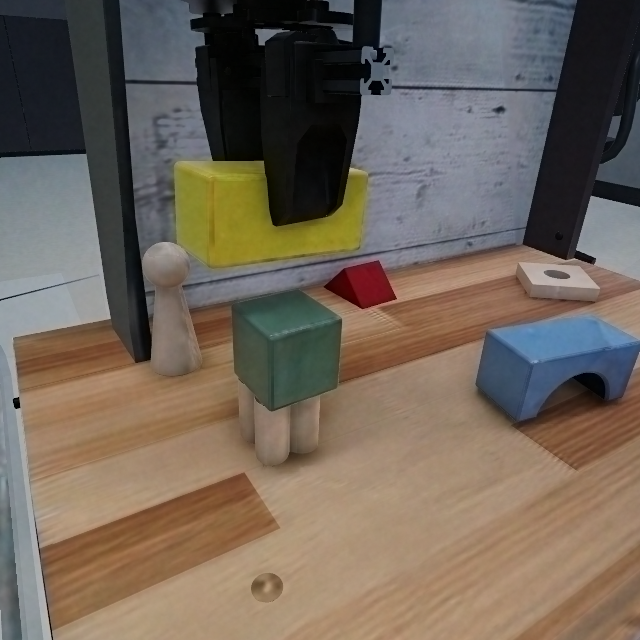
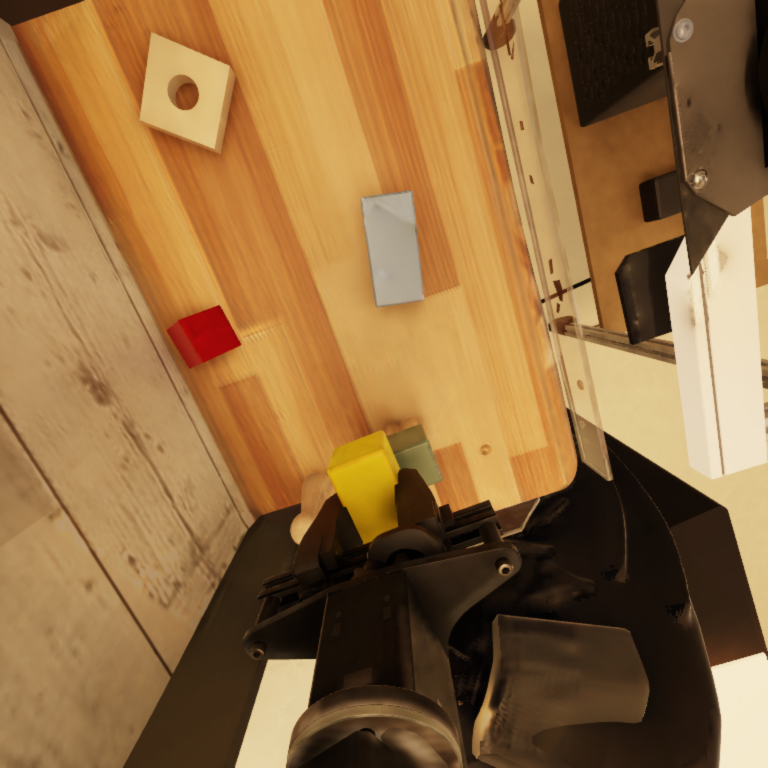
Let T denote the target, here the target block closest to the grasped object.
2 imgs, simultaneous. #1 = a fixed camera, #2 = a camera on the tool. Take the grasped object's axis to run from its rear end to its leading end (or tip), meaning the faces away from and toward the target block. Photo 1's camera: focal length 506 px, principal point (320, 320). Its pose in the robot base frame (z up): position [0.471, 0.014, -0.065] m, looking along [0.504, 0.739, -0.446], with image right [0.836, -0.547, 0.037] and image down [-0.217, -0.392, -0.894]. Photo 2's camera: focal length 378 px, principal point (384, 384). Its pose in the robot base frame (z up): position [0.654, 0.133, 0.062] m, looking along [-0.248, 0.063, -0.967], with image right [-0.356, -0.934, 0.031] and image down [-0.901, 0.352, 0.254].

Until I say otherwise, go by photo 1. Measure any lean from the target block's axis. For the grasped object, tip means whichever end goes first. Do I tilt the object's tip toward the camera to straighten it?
No.
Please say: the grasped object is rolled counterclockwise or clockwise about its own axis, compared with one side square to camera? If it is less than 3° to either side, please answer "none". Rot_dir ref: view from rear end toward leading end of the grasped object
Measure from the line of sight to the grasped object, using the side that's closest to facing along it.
counterclockwise
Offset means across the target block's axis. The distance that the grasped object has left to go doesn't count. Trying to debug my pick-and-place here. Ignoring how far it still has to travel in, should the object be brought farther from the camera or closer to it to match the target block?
Closer
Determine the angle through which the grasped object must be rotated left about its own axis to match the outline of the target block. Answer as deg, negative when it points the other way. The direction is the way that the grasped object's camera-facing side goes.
1
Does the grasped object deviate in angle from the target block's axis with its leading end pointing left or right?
left
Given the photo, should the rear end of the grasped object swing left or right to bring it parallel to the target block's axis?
left
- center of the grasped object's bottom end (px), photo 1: (271, 248)
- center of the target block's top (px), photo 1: (285, 309)
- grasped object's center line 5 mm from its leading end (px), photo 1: (272, 235)
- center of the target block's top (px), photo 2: (413, 469)
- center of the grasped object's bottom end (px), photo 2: (379, 486)
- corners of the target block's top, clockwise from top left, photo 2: (381, 457), (428, 440), (444, 481), (398, 498)
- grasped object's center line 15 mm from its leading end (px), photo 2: (379, 500)
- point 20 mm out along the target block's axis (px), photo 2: (417, 487)
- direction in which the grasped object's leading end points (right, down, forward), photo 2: [0.00, -0.21, 0.98]
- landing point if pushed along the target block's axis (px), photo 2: (379, 473)
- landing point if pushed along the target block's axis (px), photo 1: (272, 287)
